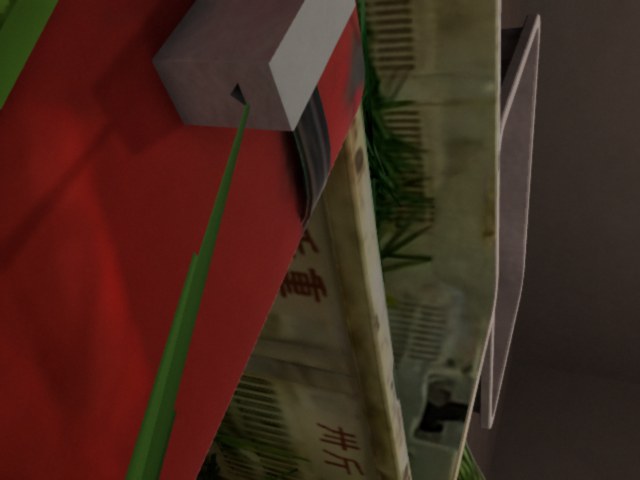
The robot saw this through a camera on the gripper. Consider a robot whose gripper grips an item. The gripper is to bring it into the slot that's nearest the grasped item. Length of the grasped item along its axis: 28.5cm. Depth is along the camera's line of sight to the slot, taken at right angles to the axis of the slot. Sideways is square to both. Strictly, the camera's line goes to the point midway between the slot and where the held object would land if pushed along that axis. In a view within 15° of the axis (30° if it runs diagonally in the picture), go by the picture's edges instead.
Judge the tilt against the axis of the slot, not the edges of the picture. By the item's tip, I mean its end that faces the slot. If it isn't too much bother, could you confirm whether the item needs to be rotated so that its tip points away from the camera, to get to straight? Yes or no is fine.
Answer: No
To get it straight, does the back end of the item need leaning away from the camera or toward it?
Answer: Away from the camera
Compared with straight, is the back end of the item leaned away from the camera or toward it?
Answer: Toward the camera
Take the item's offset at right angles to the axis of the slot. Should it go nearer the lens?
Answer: No
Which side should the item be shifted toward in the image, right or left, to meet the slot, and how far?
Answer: Left, 2.8 mm
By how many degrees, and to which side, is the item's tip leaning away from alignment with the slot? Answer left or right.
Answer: 9 degrees, left
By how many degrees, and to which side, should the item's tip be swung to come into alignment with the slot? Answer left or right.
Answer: 9 degrees, right
